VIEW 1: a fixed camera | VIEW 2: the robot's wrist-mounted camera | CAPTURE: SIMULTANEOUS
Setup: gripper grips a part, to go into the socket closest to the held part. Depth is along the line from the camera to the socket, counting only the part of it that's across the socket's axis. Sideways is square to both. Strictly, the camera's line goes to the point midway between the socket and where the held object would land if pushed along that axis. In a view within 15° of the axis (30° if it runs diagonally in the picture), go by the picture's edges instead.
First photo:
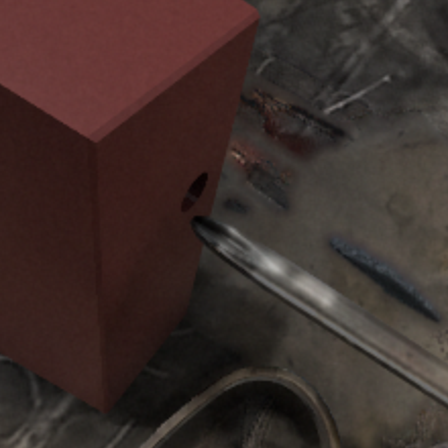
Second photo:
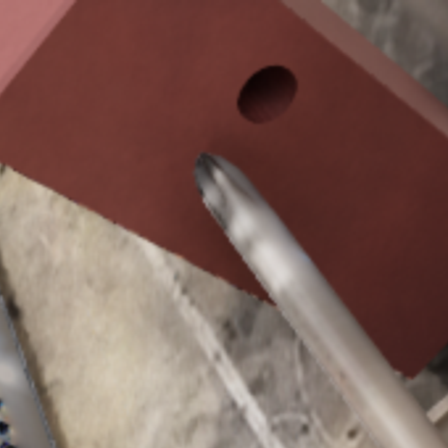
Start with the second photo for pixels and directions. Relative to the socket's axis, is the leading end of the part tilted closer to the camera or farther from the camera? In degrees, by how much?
closer, 1°
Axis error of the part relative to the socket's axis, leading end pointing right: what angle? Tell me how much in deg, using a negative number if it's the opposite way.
2
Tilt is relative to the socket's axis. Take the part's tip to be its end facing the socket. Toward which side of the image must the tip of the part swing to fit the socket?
Left
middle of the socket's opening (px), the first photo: (194,192)
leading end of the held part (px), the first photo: (191,219)
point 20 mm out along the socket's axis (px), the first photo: (306,262)
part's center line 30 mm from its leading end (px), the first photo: (377,341)
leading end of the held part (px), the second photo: (201,155)
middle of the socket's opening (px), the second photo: (267,94)
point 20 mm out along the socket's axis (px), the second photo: (363,207)
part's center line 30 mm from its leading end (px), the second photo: (341,349)
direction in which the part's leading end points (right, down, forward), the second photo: [-0.52, -0.72, 0.47]
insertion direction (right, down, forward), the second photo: [-0.54, -0.69, 0.48]
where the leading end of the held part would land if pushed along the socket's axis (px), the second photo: (182,132)
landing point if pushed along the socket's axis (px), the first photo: (164,203)
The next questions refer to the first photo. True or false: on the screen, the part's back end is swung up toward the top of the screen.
False
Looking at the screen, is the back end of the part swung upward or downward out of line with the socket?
downward
